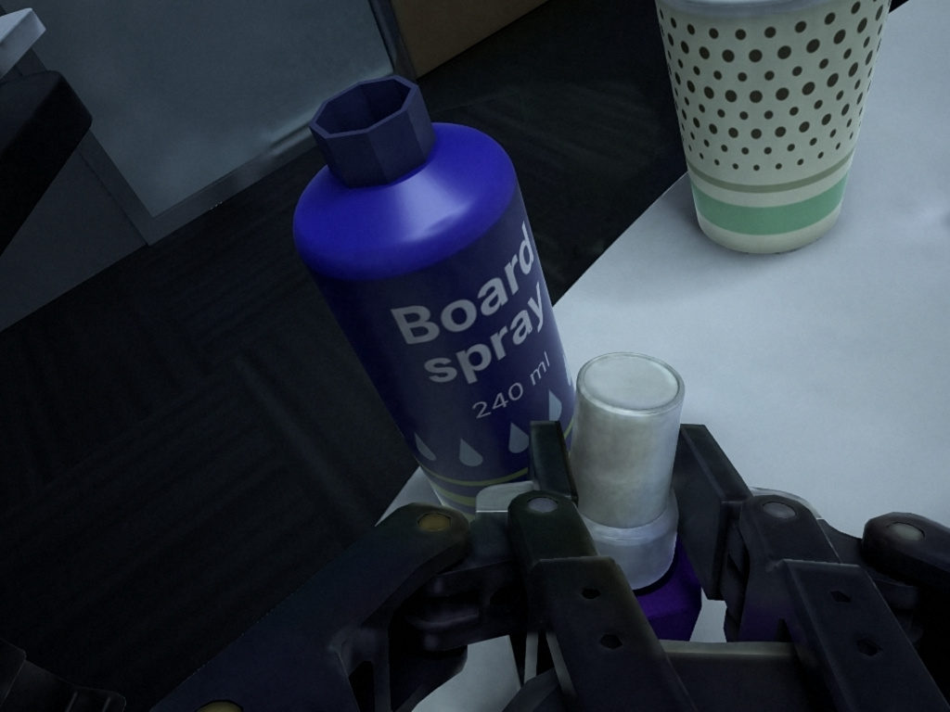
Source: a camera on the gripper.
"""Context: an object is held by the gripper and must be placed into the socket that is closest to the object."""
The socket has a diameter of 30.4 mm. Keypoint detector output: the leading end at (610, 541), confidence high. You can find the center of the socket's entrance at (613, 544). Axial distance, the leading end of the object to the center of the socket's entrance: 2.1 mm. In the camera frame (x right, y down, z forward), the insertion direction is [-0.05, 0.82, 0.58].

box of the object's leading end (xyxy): [548, 498, 673, 591]
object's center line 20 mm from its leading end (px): (618, 479)
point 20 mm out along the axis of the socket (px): (627, 483)
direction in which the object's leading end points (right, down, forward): [0.01, 0.83, 0.56]
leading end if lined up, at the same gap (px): (614, 537)
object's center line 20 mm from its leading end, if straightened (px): (624, 480)
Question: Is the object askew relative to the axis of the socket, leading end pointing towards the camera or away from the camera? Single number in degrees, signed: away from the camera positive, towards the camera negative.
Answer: 0.0
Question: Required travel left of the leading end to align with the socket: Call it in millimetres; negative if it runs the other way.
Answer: -0.7
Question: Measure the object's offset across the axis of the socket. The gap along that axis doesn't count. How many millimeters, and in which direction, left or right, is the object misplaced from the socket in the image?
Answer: 0.7 mm, left
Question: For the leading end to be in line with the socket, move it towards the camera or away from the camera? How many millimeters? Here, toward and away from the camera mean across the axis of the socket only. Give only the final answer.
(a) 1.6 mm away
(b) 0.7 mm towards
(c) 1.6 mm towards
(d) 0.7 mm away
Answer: a
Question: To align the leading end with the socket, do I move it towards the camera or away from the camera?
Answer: away
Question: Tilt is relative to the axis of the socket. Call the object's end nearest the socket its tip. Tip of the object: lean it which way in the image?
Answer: Left
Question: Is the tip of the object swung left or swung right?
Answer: It's swung right.
